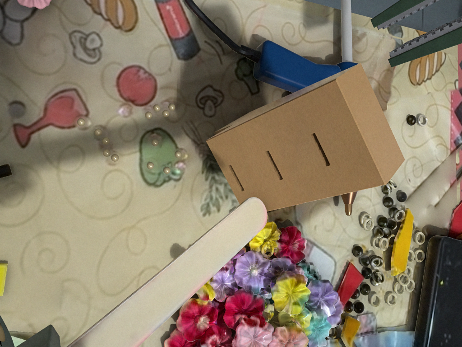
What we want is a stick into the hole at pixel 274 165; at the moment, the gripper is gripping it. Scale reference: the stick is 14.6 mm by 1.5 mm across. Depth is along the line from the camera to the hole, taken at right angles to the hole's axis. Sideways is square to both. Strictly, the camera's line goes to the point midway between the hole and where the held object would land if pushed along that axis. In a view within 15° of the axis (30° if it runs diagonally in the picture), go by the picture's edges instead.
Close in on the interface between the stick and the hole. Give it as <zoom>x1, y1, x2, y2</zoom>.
<zoom>180, 100, 380, 300</zoom>
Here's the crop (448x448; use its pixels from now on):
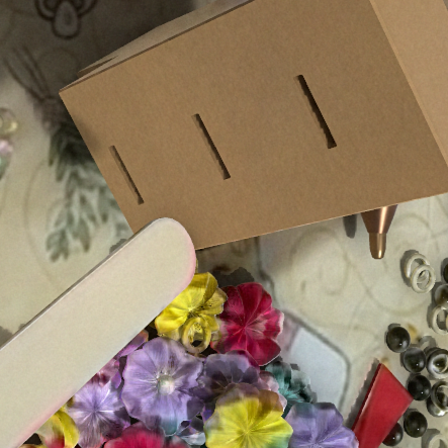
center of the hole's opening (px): [211, 146]
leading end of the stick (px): [187, 237]
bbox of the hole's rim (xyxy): [190, 113, 231, 179]
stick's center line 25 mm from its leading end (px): [111, 305]
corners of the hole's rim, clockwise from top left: [190, 115], [198, 113], [231, 177], [223, 179]
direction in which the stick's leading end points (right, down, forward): [0.60, -0.42, 0.68]
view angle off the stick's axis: 46 degrees
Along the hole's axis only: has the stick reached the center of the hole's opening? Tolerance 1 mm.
no
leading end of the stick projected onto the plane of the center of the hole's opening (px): [234, 195]
